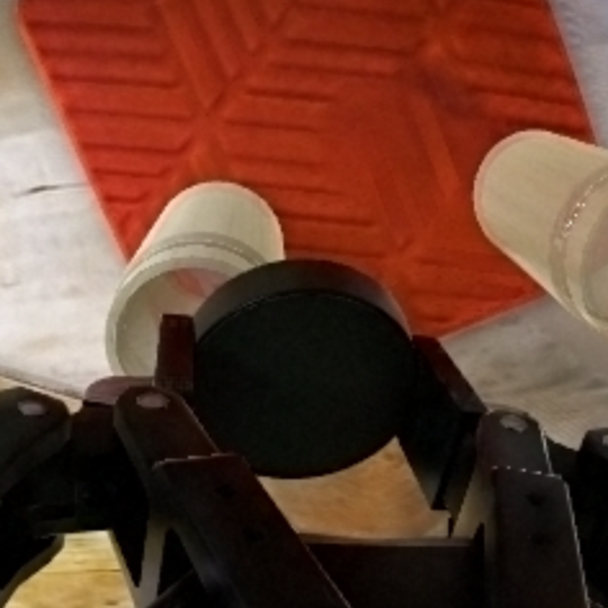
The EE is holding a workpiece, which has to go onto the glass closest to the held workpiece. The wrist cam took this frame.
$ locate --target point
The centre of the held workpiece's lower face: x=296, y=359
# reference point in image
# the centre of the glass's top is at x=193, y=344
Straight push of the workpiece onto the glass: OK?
Not yet. Swing the workpiece's rear end 4.0° left and 13.6° to the near side, pivoting on its leading end. Move the workpiece 0.0240 m left and 0.0056 m to the far side. Then push it straight on.
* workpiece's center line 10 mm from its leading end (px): x=300, y=387
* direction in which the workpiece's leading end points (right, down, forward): [0.09, -0.46, 0.88]
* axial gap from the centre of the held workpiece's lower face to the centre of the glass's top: 0.0179 m
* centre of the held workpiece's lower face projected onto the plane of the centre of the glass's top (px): x=294, y=330
